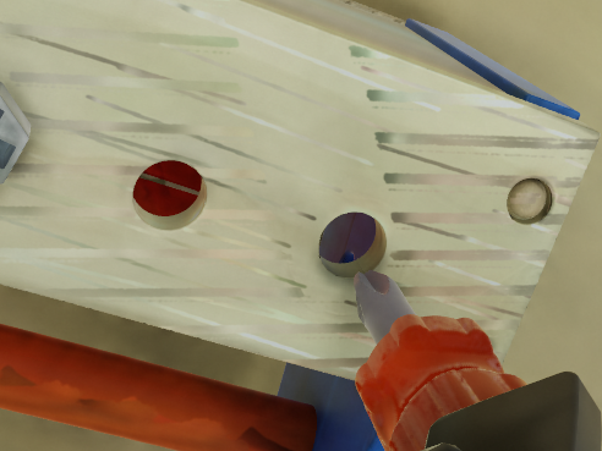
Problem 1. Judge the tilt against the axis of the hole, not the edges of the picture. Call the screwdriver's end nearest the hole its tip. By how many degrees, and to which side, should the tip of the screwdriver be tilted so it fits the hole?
2° to the left
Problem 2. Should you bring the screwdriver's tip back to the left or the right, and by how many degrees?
The left, 2°
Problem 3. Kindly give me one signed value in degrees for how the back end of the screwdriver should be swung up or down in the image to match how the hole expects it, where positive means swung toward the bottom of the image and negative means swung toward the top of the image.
+4°
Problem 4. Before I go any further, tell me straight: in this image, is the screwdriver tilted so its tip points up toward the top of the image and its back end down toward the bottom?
No
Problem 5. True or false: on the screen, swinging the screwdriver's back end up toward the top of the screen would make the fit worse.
True
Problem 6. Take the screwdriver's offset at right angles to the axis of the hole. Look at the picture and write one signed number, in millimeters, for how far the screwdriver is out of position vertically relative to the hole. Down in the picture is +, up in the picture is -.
+7.0 mm
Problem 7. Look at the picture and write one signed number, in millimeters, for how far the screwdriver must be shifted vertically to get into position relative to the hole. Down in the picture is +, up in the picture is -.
-7.0 mm
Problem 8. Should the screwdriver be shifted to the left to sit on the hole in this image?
Yes
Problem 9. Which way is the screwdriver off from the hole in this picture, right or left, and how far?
Right, 1.9 mm
